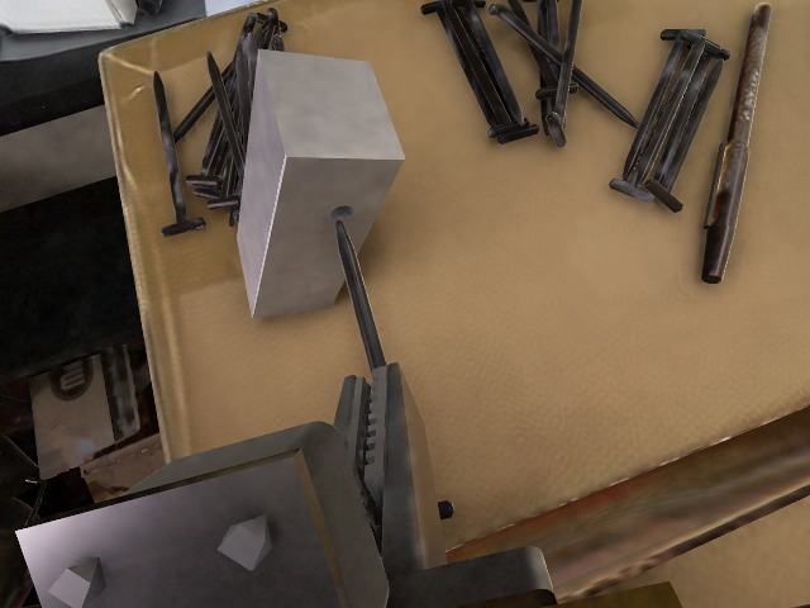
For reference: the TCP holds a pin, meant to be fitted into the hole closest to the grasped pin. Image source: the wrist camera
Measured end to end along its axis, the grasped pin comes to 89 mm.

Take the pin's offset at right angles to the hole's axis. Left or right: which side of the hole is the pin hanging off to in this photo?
left
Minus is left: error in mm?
-1.8 mm
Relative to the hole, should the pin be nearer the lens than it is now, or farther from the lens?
Nearer
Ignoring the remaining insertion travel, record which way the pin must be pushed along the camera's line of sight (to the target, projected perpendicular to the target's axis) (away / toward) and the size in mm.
Toward, 1.4 mm
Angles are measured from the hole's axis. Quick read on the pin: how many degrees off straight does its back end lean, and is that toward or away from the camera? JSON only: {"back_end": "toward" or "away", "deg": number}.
{"back_end": "away", "deg": 16.4}
